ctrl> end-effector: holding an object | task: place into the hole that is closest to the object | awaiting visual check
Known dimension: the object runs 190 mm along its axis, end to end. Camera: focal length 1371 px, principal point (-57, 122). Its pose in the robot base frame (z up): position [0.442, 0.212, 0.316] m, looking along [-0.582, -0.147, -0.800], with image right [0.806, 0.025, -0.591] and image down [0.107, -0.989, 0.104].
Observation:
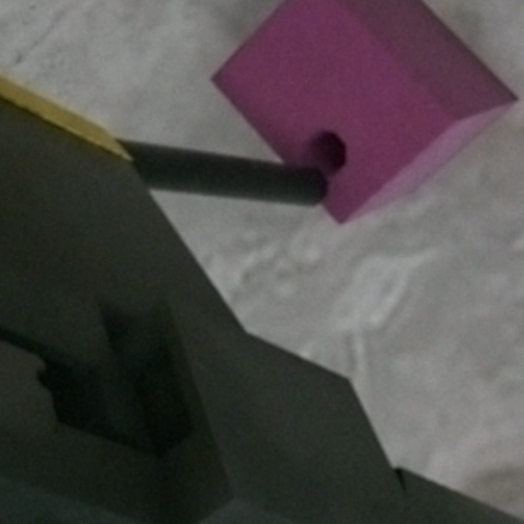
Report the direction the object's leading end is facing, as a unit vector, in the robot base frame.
[0.16, -0.18, -0.97]

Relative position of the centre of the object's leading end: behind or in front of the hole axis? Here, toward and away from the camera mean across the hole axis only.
behind

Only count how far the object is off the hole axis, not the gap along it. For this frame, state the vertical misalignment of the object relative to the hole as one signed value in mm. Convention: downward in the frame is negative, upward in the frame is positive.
-5.9 mm

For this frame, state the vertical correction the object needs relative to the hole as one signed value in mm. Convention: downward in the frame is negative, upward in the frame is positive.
+5.9 mm

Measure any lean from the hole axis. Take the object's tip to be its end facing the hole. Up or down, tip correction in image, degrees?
Up 13.7°

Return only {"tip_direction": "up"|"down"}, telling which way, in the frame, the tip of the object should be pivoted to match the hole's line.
{"tip_direction": "up"}

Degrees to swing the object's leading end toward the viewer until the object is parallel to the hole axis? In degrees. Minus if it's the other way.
-3.8

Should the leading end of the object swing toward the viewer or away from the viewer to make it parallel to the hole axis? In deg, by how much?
3.8° away

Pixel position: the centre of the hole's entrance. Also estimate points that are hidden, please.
(324, 153)

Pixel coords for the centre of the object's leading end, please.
(314, 187)

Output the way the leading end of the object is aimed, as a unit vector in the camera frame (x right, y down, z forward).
[0.70, 0.10, 0.71]

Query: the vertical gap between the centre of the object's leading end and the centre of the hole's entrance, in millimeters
1.0

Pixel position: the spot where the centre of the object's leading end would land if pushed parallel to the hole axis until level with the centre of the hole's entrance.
(316, 187)

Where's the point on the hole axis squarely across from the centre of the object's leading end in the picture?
(322, 153)
